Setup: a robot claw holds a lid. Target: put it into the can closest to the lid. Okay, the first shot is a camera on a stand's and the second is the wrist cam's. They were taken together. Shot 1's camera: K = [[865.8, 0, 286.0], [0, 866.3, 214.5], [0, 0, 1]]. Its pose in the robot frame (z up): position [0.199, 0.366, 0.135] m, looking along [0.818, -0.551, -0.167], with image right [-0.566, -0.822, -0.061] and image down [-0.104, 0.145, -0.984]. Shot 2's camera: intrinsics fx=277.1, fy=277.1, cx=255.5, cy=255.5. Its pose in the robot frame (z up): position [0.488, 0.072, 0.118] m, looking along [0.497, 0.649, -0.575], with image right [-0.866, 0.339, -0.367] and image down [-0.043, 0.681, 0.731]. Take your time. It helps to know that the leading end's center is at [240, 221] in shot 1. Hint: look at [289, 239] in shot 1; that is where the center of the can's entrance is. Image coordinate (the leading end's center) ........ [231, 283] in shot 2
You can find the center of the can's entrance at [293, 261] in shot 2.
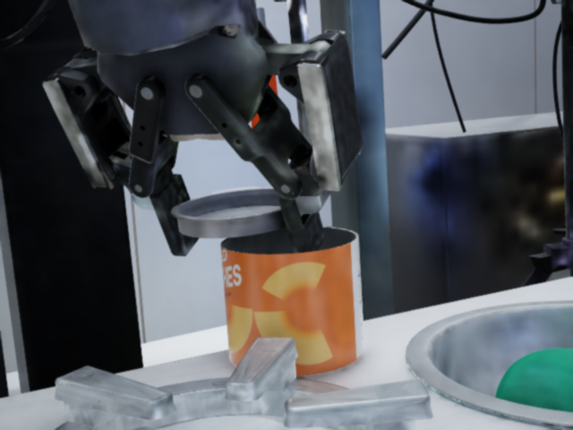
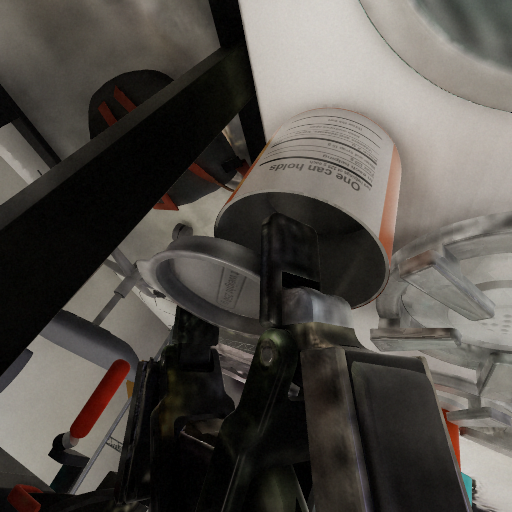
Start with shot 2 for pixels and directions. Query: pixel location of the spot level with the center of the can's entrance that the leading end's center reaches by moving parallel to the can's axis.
[237, 271]
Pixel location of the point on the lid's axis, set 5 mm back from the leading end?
[227, 293]
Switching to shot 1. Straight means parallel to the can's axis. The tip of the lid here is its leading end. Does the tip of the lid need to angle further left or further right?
Further left
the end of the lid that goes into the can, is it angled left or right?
right
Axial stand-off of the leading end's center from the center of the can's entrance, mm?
7 mm
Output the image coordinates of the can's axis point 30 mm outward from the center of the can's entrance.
[285, 176]
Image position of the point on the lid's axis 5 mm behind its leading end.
[239, 211]
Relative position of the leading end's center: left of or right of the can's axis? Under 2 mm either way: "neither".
Left
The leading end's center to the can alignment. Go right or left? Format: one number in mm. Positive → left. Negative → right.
-22
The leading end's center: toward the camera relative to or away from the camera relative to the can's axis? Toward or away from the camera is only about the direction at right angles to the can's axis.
Away
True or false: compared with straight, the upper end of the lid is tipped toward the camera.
True
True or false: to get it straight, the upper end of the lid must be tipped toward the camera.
False
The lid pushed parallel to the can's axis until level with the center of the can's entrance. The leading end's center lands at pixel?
[241, 235]
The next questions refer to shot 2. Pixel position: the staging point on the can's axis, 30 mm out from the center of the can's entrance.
[264, 334]
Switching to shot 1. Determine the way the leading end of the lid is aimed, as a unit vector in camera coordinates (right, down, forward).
[0.11, 0.97, 0.22]
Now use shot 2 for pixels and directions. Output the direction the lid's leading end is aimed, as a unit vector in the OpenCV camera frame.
[0.32, -0.78, 0.54]
